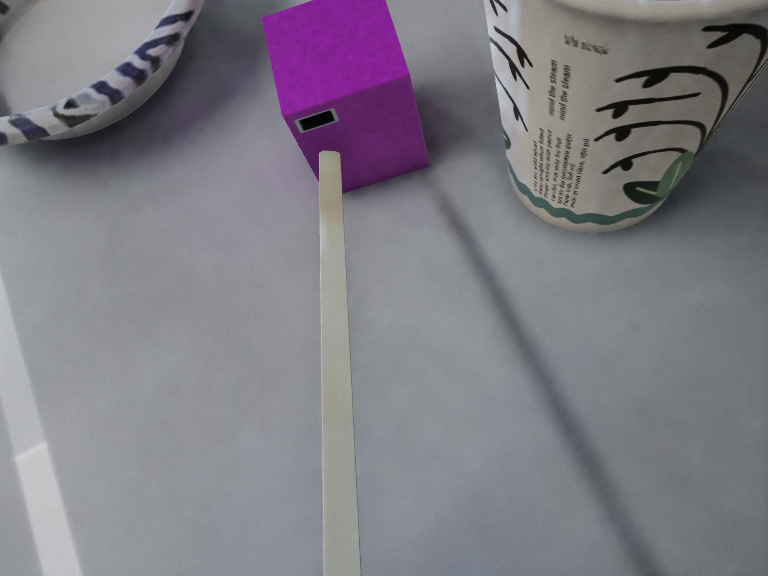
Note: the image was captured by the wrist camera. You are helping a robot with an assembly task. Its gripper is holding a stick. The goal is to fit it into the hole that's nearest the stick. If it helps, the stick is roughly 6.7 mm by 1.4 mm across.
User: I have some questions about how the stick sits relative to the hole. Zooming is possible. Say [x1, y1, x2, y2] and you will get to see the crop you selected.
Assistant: [250, 90, 390, 230]
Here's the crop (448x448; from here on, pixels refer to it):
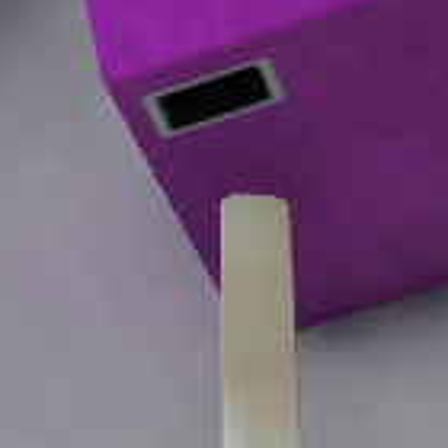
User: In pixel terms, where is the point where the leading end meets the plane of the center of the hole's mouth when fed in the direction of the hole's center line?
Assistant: (231, 102)
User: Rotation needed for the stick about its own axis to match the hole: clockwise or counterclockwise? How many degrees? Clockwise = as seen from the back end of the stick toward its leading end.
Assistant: Counterclockwise, 18.9 degrees
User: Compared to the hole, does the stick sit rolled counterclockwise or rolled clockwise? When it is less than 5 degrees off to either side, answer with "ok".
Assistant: Clockwise
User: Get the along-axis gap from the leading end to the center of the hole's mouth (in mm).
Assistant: 12.3 mm
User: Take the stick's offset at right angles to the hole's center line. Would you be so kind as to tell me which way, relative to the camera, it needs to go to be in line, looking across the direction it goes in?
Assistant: Toward the camera
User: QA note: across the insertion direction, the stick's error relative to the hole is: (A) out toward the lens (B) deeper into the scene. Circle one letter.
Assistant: B
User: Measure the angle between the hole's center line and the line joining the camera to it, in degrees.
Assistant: 49.9 degrees
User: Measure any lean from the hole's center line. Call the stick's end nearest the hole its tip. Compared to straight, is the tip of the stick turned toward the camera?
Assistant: No
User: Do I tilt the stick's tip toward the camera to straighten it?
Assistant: Yes.
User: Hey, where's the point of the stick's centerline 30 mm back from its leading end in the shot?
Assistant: (260, 403)
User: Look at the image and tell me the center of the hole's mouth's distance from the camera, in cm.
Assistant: 20.5 cm
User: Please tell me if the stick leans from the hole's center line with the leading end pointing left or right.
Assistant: Right
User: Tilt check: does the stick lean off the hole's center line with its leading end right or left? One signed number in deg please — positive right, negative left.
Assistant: 7.1
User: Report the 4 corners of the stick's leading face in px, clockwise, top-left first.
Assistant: (221, 192), (288, 194), (287, 206), (221, 204)
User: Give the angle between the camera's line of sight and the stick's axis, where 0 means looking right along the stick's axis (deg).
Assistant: 35.8 degrees
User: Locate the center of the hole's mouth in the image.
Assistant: (214, 98)
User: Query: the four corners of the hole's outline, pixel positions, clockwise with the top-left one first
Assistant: (154, 97), (258, 64), (272, 98), (171, 131)
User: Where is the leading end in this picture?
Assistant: (254, 199)
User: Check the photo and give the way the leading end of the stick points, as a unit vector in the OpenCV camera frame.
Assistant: [-0.08, -0.75, 0.66]
